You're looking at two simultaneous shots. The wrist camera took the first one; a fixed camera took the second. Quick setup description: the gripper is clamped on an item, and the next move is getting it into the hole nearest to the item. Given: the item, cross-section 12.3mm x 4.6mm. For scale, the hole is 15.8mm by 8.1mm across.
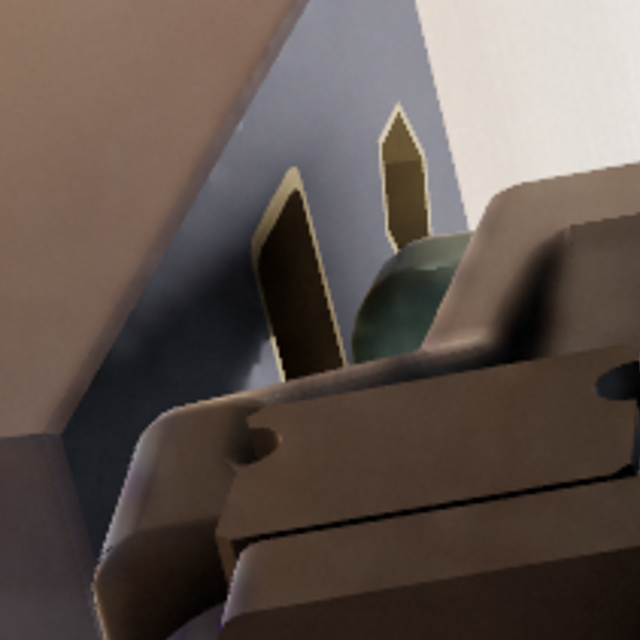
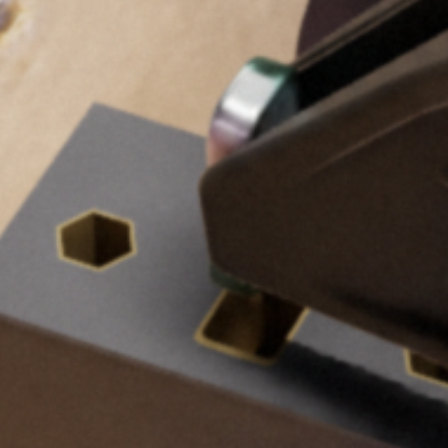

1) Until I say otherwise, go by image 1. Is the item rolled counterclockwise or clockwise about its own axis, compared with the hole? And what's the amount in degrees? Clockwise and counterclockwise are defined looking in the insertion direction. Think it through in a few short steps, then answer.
Across its leading end, its midline runs from (343, 281) to (396, 496)
Matched to the hole, that would run from (342, 283) to (397, 494)
So it's rolled about 2° clockwise
Answer: 2° clockwise
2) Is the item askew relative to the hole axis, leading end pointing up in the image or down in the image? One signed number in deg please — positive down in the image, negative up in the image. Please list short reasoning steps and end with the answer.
Leading end at (370, 390)
10 mm back along its center line: (589, 362)
If it were straight, that would be at (590, 364)
The difference has a component of 2.5 px up in the image
At about 23.15 px/mm, that's 2.5 / 23.15 = 0.1 mm
Its tail end leans asin(0.1 / 10) = 1° that way, so its leading end points down in the image
Answer: 1
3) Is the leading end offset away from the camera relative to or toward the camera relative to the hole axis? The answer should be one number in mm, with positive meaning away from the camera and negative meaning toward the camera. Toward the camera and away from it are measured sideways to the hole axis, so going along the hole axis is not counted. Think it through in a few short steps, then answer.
Image 1: leading end at (370, 390), hole at (317, 382)
Image 2: leading end at (255, 268), hole at (268, 296)
Let g be the gap along the axis, d the offset away from image 1's camera, and s the offset downward in image 1
s ≈ 0.6 mm
In image 1 it looks 2.3 mm out along the axis: 0.96 g + 0.3 d = 2.3
In image 2 it looks -1.3 mm across the axis (right is positive): -0.64 d + 0.77 s = -1.3
Solving: g = 1.5 mm, d = 2.8 mm
Answer: 2.8
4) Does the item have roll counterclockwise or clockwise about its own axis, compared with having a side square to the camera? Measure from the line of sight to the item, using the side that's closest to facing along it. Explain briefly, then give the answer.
Across its leading end, its midline runs from (343, 281) to (396, 496)
Square to the camera, that would run from (356, 271) to (384, 509)
So it's rolled about 24° counterclockwise
Answer: Counterclockwise
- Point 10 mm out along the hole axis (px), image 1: (539, 357)
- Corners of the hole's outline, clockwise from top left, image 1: (297, 179), (376, 496), (338, 588), (254, 260)
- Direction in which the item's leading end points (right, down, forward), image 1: [-0.97, 0.15, 0.21]
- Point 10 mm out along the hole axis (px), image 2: (268, 226)
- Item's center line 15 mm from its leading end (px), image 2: (254, 162)
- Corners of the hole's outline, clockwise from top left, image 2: (264, 234), (337, 257), (272, 361), (198, 336)
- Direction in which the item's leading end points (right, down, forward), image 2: [-0.01, 0.69, 0.72]
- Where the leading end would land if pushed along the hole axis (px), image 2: (255, 278)
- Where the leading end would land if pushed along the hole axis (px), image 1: (337, 393)
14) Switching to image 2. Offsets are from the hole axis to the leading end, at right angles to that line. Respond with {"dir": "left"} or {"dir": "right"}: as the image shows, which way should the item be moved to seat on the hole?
{"dir": "right"}
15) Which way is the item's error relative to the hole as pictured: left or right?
Left
